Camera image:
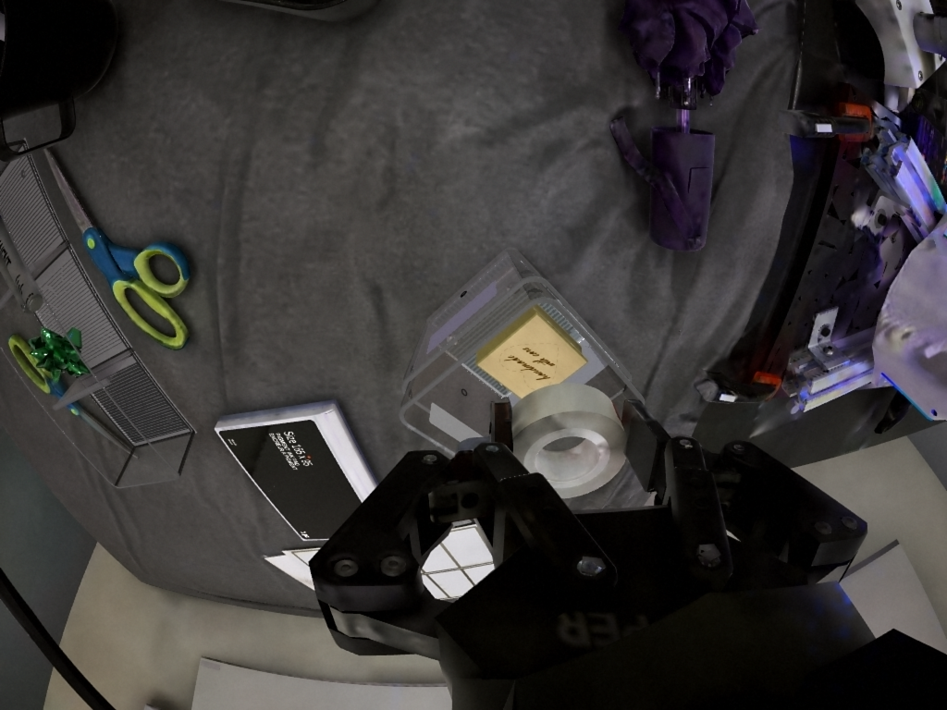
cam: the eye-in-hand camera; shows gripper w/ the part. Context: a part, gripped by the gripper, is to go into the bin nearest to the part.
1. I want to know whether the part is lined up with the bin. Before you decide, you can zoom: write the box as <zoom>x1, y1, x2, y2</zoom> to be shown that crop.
<zoom>300, 40, 820, 560</zoom>
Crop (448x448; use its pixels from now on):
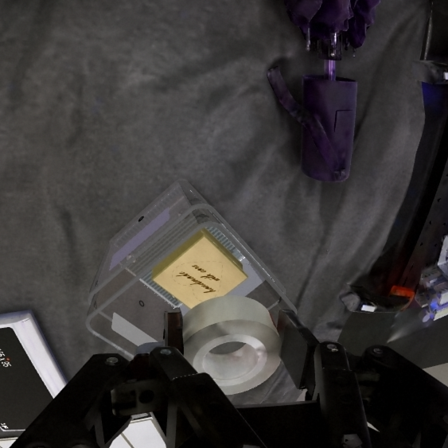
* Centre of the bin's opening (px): (197, 321)
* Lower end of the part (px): (225, 335)
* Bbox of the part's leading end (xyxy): [174, 295, 273, 369]
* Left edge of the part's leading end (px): (176, 347)
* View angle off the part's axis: 43.6°
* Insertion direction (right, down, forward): [-0.07, -0.58, 0.81]
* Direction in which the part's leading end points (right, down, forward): [0.02, -0.53, 0.85]
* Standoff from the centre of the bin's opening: 0.0259 m
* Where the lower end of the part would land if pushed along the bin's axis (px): (214, 303)
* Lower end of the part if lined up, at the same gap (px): (204, 353)

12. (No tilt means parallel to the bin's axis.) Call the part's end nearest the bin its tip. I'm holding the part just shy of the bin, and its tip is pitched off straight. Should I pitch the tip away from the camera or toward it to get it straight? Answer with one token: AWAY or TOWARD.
TOWARD

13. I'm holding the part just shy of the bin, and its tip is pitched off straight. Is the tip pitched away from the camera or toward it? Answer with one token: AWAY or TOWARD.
AWAY

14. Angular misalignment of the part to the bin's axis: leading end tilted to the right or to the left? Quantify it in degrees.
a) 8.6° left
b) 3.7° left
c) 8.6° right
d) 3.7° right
d

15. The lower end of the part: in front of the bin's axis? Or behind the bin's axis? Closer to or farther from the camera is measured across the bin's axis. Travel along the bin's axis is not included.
In front

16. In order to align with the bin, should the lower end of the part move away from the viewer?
Yes
